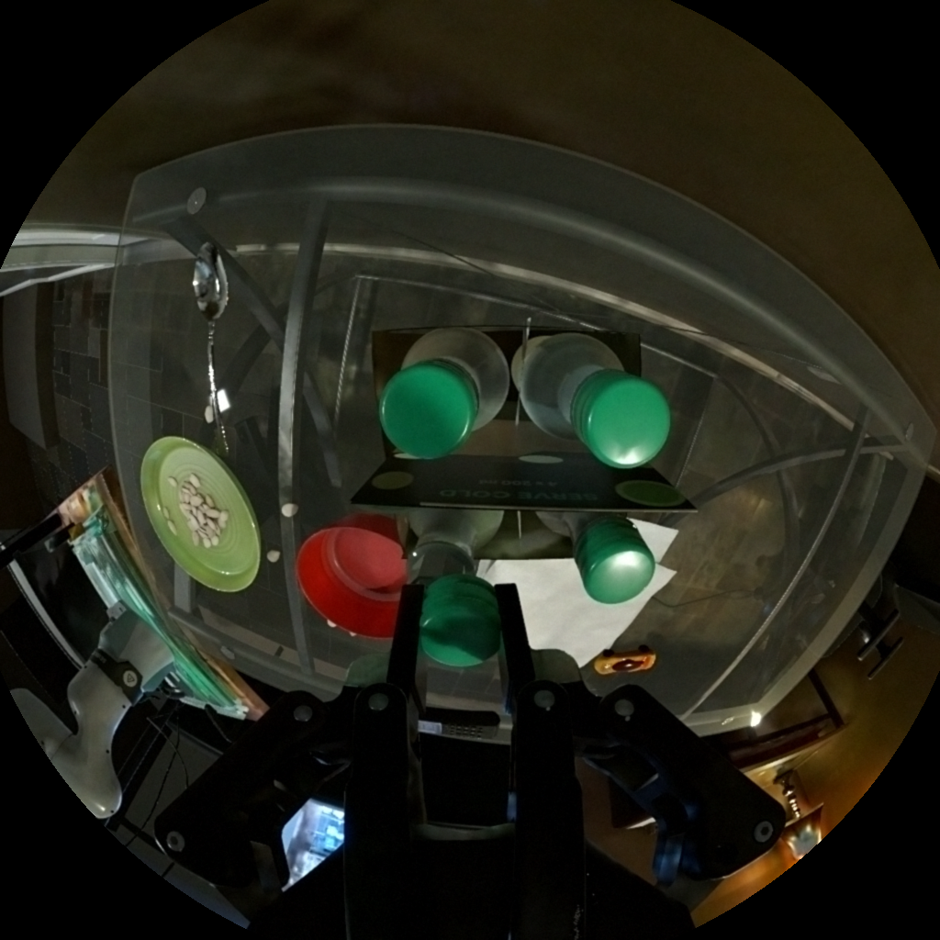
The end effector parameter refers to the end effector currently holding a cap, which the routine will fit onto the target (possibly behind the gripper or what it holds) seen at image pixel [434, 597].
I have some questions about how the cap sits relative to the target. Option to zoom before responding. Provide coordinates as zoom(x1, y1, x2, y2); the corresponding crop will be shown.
zoom(400, 500, 580, 680)
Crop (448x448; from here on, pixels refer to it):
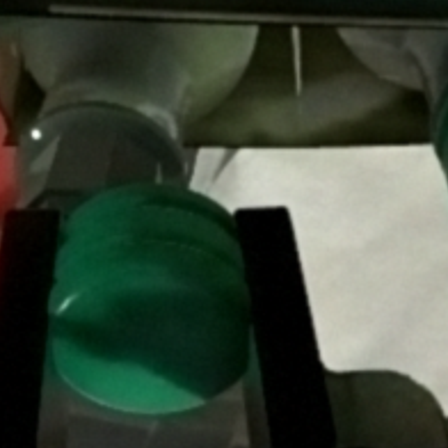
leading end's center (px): (152, 260)
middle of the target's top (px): (84, 243)
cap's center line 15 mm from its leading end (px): (151, 340)
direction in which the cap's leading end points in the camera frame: [-0.01, -0.30, 0.95]
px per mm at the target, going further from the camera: 5.3
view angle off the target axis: 43°
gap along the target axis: 0.0044 m
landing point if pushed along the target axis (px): (155, 238)

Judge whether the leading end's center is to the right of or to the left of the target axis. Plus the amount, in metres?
right, 0.0093 m

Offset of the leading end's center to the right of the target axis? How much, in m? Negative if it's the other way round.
0.0093

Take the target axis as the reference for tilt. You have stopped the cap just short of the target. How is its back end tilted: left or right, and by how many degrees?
Right, 4°

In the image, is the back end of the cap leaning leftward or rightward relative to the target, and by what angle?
Rightward, 4°

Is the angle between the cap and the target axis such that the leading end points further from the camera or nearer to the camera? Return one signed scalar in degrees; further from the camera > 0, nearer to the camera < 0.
4

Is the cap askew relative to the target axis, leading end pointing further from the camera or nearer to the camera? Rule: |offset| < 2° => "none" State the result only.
further

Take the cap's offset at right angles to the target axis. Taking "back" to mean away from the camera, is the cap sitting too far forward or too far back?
too far forward

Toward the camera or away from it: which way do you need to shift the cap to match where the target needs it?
Away
